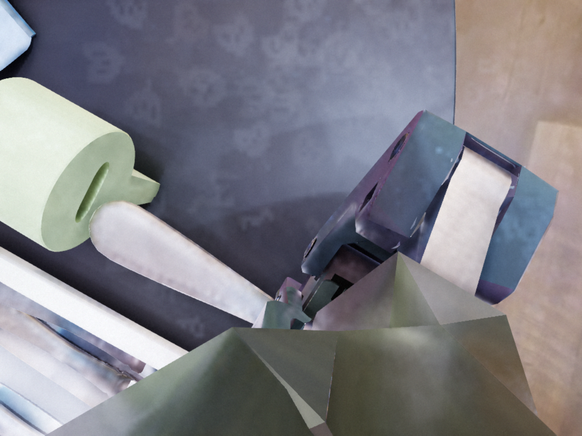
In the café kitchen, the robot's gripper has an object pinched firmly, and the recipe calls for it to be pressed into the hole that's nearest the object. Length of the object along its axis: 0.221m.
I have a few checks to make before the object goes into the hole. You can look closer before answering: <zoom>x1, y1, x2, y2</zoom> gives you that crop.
<zoom>20, 130, 250, 360</zoom>
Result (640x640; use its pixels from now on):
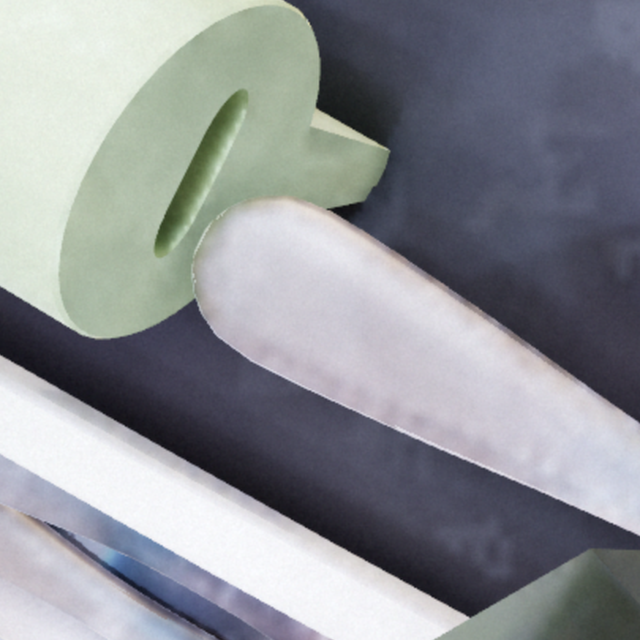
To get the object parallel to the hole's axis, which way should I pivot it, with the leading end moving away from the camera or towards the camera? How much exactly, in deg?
Away, 9°
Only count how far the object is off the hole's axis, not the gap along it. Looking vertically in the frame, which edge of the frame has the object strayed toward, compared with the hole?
The bottom edge
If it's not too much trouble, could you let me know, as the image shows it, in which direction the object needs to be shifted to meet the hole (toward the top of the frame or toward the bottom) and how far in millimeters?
Toward the top of the frame, 6.4 mm
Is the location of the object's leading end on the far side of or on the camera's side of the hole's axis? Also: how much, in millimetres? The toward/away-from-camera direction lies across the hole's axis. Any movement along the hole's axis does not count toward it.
Far side, 4.9 mm
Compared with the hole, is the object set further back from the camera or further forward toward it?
Further back
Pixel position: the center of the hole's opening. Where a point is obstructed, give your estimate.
(201, 174)
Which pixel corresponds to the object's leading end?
(202, 236)
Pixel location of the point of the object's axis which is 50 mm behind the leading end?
(557, 437)
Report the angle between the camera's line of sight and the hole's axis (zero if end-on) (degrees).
64°
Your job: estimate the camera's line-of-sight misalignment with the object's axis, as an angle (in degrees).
74°
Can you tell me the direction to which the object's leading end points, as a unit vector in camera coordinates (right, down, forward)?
[-0.87, -0.50, -0.04]
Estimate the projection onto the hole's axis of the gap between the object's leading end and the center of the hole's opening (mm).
2.1 mm
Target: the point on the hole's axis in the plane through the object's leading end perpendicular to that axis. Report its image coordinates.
(216, 182)
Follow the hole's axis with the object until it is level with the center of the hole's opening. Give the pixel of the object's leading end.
(188, 227)
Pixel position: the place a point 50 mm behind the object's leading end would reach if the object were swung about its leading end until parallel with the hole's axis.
(549, 439)
